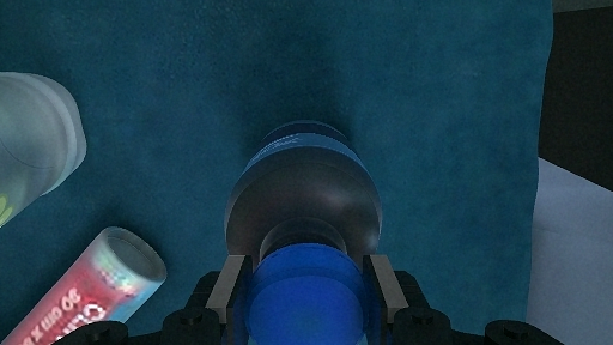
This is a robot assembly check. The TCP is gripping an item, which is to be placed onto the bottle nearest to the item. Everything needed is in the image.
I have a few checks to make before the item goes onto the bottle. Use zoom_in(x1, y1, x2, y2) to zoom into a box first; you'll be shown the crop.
zoom_in(230, 165, 410, 345)
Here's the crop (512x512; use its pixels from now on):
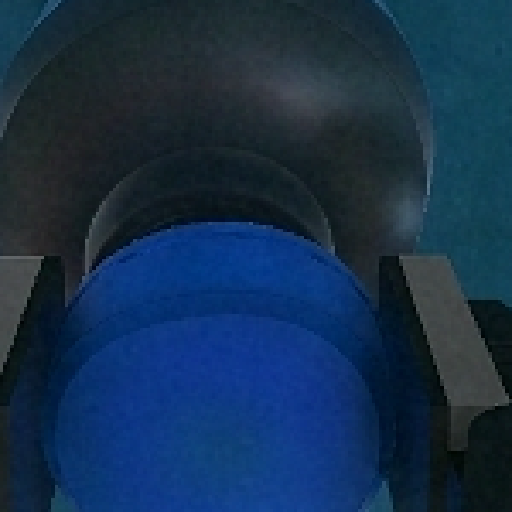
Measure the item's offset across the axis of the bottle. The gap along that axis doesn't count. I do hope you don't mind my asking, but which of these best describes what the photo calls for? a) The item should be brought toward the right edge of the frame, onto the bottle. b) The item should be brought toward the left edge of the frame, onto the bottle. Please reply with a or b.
b
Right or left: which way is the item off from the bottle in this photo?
It's off to the right.
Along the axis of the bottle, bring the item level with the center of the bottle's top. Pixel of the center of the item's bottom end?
(219, 337)
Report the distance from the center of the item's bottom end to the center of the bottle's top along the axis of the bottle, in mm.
5.2
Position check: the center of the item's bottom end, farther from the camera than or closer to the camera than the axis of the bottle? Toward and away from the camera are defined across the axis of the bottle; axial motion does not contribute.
farther
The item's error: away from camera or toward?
Away from the camera.
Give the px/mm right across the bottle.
9.3
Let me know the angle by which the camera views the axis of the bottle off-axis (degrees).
26
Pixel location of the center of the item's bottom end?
(220, 360)
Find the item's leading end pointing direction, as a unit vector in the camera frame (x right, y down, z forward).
[-0.01, -0.31, 0.95]
